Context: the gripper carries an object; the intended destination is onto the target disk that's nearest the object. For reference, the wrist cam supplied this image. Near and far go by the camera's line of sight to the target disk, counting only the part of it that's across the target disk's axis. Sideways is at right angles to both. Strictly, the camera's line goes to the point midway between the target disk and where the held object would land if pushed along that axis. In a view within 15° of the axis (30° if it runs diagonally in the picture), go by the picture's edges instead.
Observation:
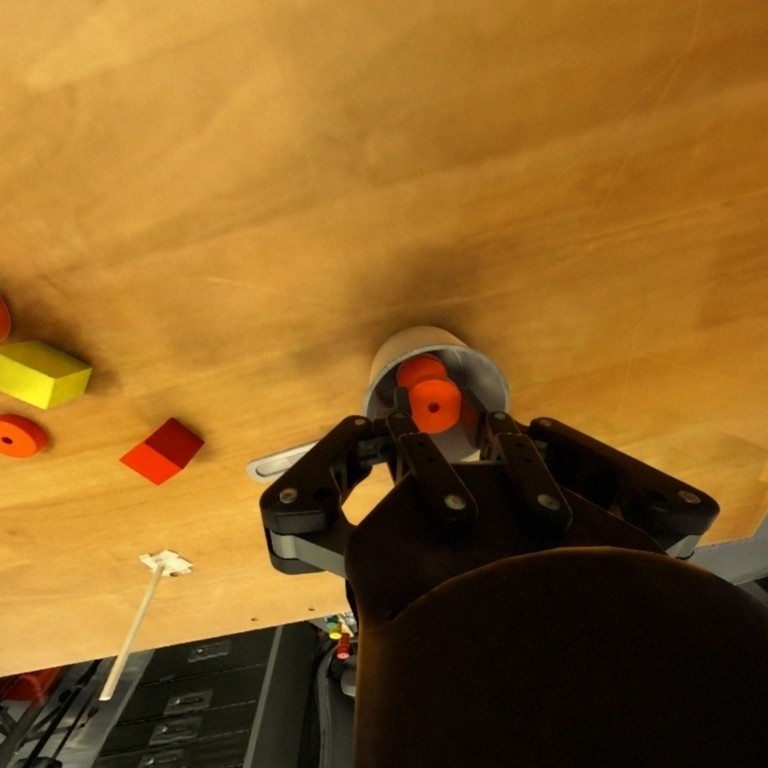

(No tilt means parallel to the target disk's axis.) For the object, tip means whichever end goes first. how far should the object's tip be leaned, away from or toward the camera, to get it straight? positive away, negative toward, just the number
-6°

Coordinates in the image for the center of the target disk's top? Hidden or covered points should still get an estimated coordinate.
(422, 380)

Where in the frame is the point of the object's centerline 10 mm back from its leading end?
(433, 407)

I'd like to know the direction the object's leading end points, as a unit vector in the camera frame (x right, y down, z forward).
[-0.02, -0.37, 0.93]

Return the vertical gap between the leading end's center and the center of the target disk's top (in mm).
28.7 mm

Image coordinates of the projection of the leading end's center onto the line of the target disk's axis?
(430, 400)

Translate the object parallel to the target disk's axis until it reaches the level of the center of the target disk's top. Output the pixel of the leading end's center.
(422, 380)
